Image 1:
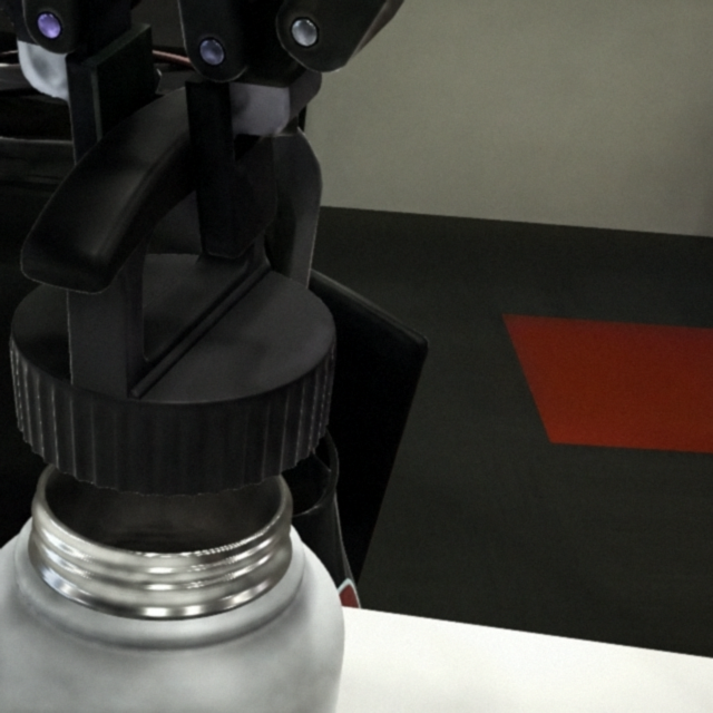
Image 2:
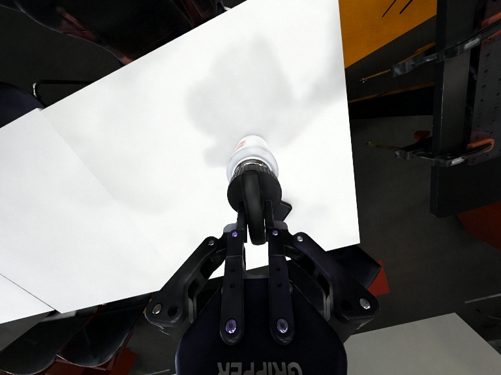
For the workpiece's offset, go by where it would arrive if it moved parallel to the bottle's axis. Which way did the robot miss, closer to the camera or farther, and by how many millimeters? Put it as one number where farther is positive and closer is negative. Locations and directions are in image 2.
+1.2 mm
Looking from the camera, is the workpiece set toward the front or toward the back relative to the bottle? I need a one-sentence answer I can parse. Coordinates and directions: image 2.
It is set toward the back.
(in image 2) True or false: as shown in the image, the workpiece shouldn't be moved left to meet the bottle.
False
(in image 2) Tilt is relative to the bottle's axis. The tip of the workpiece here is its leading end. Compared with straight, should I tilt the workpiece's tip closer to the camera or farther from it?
Farther from the camera.
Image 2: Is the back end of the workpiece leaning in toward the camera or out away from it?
away
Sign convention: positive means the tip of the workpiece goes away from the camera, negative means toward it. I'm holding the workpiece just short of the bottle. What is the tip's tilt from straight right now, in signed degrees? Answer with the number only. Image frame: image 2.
-4
